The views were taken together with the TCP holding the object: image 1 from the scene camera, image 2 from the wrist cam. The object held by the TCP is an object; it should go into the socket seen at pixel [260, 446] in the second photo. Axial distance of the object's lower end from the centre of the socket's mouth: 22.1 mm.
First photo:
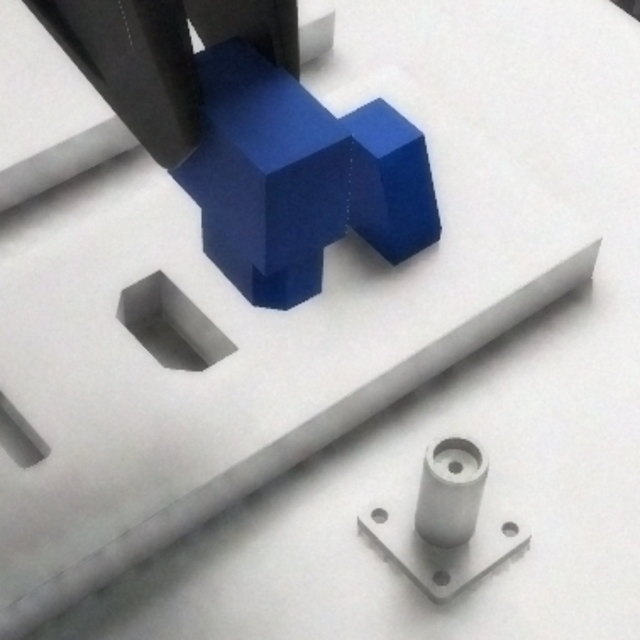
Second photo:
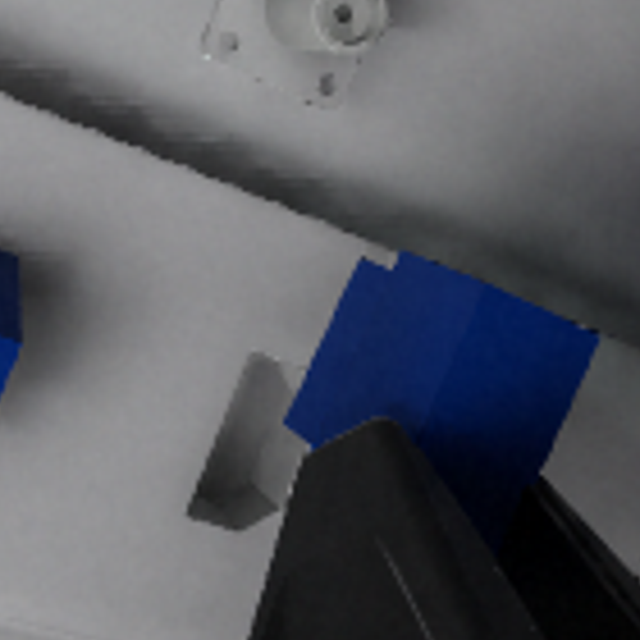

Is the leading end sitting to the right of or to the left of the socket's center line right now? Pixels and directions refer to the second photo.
right
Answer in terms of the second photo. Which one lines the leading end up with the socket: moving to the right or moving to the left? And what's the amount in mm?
2.3 mm left
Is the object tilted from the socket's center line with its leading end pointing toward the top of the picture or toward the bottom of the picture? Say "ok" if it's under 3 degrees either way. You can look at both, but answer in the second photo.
ok
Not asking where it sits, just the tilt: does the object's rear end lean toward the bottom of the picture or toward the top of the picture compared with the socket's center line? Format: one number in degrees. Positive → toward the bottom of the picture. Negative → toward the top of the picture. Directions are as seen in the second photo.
0
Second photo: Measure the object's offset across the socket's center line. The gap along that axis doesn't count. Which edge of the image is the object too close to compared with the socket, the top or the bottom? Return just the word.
top
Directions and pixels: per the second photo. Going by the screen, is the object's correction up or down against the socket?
The correction is down on the screen.
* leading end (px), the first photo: (255, 264)
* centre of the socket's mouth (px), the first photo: (169, 324)
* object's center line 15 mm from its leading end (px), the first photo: (255, 177)
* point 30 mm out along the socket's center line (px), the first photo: (160, 167)
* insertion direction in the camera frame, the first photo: [-0.06, 0.61, 0.79]
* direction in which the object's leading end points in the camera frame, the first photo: [-0.06, 0.61, 0.79]
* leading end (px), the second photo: (358, 355)
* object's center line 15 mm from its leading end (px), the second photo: (426, 395)
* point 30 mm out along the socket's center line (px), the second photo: (370, 537)
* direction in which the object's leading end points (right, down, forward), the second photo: [-0.43, -0.11, 0.90]
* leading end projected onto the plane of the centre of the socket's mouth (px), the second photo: (279, 310)
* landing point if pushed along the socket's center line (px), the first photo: (254, 375)
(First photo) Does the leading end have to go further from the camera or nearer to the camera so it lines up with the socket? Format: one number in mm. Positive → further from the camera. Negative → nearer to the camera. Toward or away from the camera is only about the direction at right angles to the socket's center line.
9.3
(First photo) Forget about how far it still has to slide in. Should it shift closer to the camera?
No
